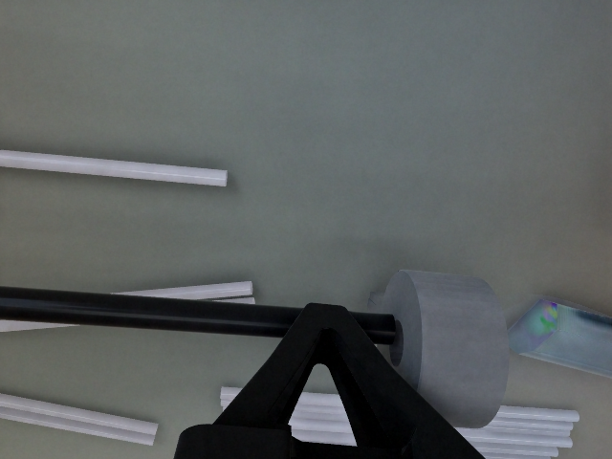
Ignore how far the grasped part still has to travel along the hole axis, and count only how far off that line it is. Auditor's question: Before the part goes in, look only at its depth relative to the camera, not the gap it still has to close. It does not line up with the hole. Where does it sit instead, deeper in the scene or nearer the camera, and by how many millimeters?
Deeper in the scene, 6.2 mm
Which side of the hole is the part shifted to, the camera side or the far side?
The far side, 6.2 mm.
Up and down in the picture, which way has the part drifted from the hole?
Up
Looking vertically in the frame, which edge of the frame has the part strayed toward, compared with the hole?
The top edge
